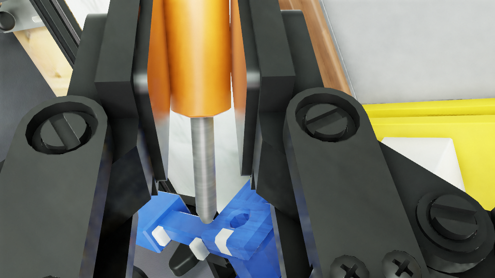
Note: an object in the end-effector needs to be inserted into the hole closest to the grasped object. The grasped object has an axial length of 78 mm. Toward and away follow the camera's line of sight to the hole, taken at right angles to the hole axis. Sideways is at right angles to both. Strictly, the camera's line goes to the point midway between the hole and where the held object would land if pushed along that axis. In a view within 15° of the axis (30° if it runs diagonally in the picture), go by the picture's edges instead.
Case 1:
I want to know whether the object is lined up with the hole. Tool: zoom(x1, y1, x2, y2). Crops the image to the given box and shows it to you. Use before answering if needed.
zoom(100, 88, 290, 278)
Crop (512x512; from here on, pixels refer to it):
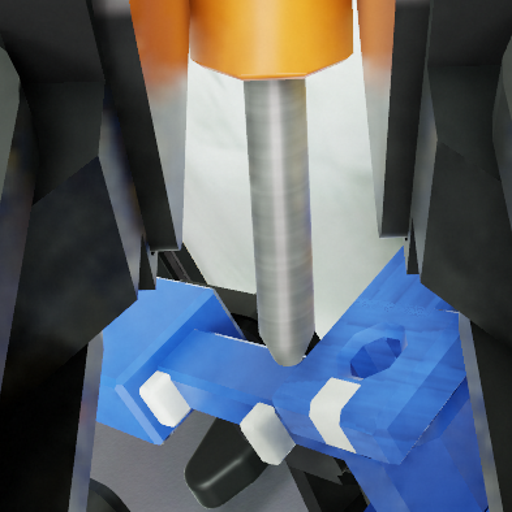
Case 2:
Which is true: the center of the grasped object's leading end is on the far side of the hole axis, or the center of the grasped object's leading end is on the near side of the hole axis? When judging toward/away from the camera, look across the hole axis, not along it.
near side
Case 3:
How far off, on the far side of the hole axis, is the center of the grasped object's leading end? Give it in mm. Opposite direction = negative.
-5
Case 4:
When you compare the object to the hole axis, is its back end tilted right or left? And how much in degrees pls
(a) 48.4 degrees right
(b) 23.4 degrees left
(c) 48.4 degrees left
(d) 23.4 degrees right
d
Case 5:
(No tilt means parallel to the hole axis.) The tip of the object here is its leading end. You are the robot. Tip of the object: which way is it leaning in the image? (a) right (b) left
b
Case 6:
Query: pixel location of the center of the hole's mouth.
[371, 351]
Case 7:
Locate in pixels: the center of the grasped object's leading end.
[288, 360]
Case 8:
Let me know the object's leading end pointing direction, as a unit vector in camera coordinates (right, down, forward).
[0.00, 0.91, 0.42]
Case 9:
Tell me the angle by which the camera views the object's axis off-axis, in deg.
54.3
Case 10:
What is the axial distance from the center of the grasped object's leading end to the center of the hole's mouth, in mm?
8
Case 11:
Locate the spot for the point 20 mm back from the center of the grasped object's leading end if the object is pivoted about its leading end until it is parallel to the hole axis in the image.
[200, 218]
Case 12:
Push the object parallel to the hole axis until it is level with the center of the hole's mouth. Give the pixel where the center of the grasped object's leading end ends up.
[321, 412]
